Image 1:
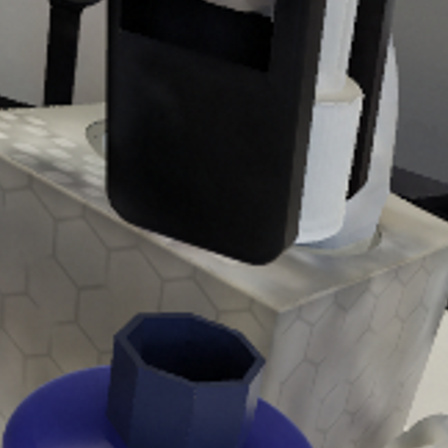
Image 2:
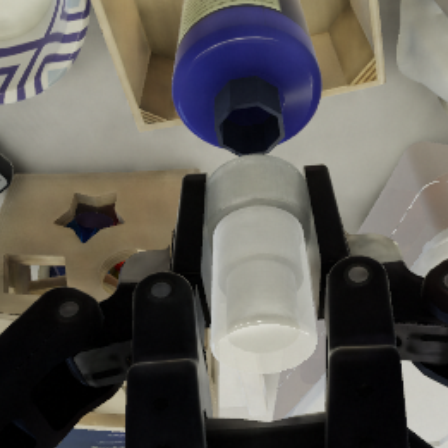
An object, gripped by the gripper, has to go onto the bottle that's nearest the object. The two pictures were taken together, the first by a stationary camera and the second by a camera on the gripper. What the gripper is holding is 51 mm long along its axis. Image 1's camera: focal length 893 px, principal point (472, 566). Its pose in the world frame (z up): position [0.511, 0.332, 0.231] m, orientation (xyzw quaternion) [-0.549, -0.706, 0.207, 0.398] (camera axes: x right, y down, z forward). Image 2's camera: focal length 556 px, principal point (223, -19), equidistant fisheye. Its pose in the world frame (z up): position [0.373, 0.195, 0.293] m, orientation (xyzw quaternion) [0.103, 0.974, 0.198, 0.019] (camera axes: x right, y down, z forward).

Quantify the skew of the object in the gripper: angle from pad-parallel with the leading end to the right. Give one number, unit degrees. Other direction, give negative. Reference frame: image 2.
0
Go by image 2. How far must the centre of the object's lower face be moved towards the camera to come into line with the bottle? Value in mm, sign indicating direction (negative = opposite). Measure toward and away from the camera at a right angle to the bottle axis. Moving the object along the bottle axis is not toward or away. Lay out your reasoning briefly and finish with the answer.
Image 2: leading end at (256, 194), bottle at (250, 131)
Image 1: leading end at (241, 199), bottle at (193, 348)
Let g be the gap along the axis, d the offset away from image 2's camera, and s the offset to the right in image 2
s ≈ 0.4 mm
In image 2 it looks 17.5 mm out along the axis: 0.62 g + 0.78 d = 17.5
In image 1 it looks 20.9 mm out along the axis: 0.87 g - 0.18 d + 0.45 s = 20.9
Solving: g = 24.4 mm, d = 3.0 mm
=> 3.0
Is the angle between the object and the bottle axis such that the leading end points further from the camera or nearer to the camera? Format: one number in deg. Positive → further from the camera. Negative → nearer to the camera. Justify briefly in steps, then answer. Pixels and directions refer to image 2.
Leading end at (256, 194)
50 mm back along its center line: (264, 346)
If it were straight, that would be at (267, 354)
The difference has a component of 8.1 px nearer to the camera
At about 2.2 px/mm, that's 8.1 / 2.2 = 3.7 mm
Its rear end leans asin(3.7 / 50) = 4° that way, so its leading end points further from the camera
=> 4
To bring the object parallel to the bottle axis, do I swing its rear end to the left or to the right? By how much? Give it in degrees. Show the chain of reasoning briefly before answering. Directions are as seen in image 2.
Leading end at (256, 194)
50 mm back along its center line: (264, 346)
If it were straight, that would be at (267, 354)
The difference has a component of 2.4 px to the left
At about 4.88 px/mm, that's 2.4 / 4.88 = 0.5 mm
Its rear end leans asin(0.5 / 50) = 1° that way, so its leading end points to the right
=> 1° right
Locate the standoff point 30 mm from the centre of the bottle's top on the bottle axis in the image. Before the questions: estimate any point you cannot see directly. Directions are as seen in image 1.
(226, 149)
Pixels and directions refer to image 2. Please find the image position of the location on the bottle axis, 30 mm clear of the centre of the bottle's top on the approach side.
(255, 201)
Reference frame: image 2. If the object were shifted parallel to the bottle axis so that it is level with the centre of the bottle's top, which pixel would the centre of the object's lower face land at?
(251, 138)
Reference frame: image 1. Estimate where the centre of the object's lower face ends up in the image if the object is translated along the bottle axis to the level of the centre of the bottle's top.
(212, 354)
